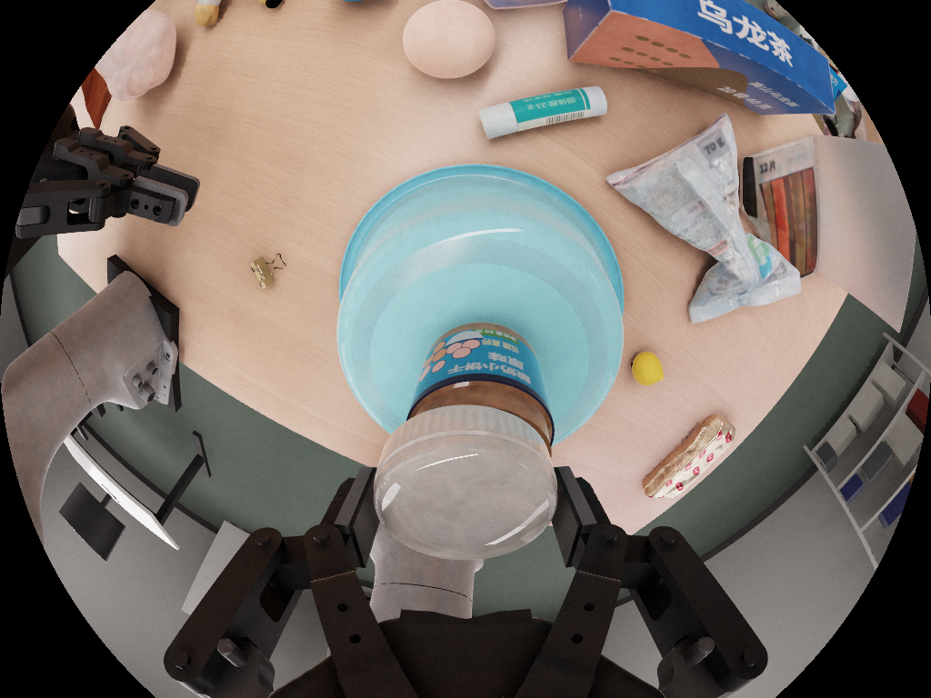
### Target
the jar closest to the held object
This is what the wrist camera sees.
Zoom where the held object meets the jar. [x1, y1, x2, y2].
[290, 280, 620, 610]
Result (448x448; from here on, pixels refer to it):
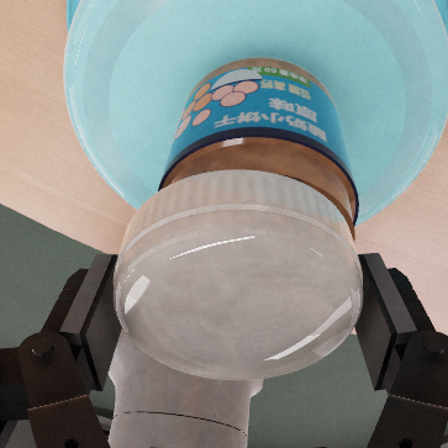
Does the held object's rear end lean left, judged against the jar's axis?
No
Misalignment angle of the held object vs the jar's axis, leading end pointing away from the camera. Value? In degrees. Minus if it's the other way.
6.9
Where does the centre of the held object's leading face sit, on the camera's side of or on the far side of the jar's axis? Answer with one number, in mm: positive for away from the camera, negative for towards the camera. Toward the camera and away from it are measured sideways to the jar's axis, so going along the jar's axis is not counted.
0.8
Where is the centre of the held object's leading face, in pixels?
[238, 263]
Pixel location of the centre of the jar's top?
[256, 246]
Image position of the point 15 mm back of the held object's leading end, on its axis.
[238, 300]
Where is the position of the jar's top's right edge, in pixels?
[354, 248]
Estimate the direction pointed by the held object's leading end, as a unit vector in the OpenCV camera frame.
[0.00, -0.40, 0.92]
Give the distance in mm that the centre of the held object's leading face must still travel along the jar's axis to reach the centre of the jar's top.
6.5 mm
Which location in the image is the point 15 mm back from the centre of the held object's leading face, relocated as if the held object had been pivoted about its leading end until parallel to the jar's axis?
[235, 304]
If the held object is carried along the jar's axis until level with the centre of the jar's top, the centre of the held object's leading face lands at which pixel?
[239, 247]
